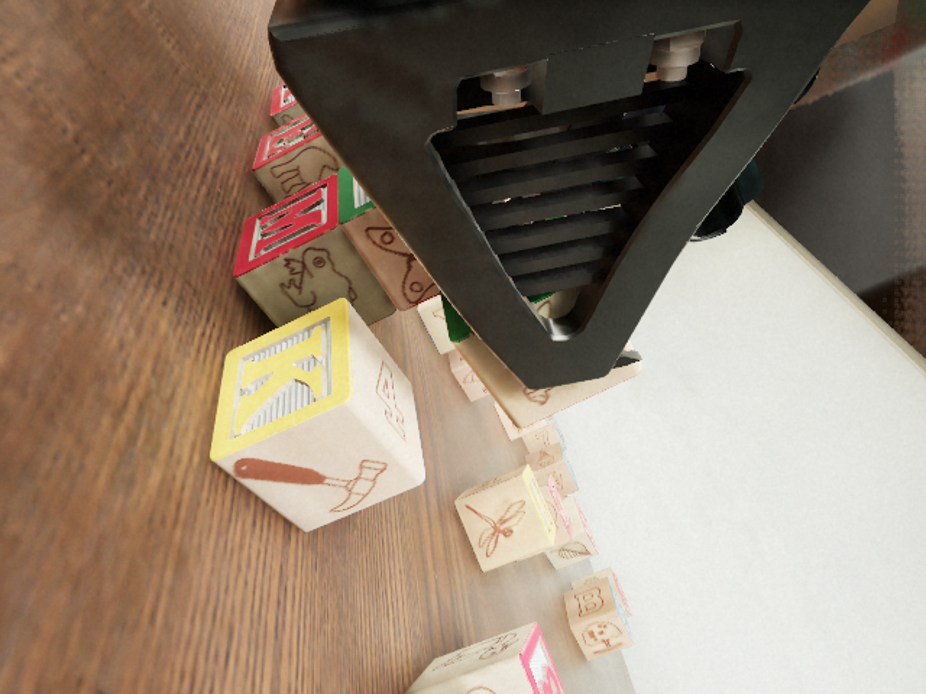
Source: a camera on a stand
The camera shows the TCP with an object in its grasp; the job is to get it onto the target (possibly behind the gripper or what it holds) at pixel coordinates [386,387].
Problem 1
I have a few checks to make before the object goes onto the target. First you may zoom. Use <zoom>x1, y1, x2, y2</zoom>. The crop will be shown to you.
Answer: <zoom>250, 230, 620, 600</zoom>
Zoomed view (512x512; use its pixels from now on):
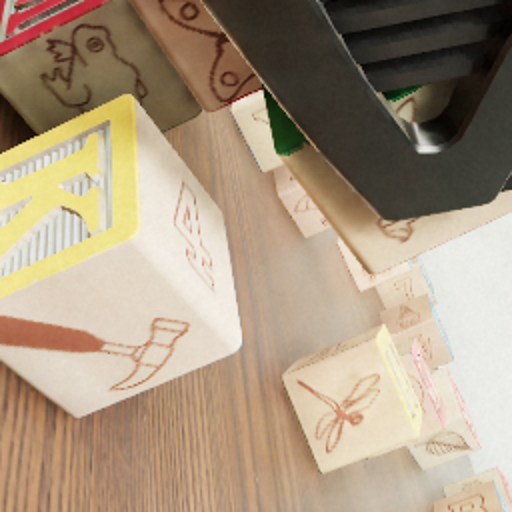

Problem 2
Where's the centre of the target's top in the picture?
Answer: (188, 218)

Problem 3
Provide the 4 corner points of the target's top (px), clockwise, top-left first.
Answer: (132, 88), (223, 209), (245, 350), (140, 231)

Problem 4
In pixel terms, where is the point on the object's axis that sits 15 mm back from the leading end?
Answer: (394, 115)

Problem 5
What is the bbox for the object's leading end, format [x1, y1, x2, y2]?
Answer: [251, 40, 368, 280]

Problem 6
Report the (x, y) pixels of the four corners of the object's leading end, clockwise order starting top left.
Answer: (251, 40), (334, 159), (368, 280), (275, 158)

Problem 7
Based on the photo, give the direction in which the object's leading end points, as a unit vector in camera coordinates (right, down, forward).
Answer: [-0.87, 0.44, 0.21]

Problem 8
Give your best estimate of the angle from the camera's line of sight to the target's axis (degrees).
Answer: 73

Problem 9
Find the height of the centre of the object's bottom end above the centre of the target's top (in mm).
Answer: 18.7

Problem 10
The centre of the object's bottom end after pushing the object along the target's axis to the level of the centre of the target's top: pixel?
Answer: (203, 206)

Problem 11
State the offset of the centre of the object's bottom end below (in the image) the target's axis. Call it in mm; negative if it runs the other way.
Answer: -0.8

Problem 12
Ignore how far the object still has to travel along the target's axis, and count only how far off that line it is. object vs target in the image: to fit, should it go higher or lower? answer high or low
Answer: low

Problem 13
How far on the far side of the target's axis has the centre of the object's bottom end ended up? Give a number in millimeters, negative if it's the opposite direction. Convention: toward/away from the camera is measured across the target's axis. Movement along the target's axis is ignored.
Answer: 10.5

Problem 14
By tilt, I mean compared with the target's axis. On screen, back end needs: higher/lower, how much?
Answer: Lower, 3°

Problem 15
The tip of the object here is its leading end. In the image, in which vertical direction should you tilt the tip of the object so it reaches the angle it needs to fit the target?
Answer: Up

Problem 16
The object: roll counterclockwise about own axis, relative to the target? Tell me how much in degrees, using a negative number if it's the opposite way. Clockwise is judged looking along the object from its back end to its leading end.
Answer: -2

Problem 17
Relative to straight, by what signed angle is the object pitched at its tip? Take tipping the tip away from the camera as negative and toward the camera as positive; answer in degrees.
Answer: -3°

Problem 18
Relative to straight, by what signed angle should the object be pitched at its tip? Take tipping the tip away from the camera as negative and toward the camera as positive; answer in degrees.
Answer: +3°
